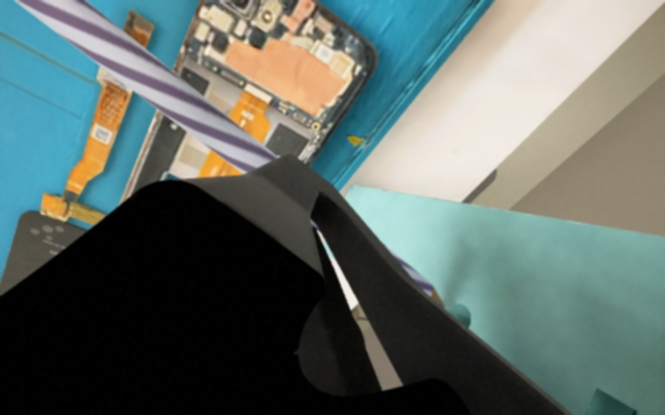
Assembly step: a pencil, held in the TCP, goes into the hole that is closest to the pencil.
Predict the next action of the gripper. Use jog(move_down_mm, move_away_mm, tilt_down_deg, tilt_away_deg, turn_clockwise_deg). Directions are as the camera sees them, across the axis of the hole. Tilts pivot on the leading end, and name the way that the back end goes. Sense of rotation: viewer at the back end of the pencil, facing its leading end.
jog(1.3, -4.3, 12, 2, 0)
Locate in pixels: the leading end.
(440, 307)
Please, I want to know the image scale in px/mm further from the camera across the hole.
2.9
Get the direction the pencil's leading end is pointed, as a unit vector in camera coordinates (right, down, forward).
[0.72, 0.59, 0.37]
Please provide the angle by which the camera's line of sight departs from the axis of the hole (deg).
42.6
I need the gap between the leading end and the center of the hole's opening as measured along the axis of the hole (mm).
2.9
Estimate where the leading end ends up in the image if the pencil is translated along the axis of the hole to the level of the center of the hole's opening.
(447, 310)
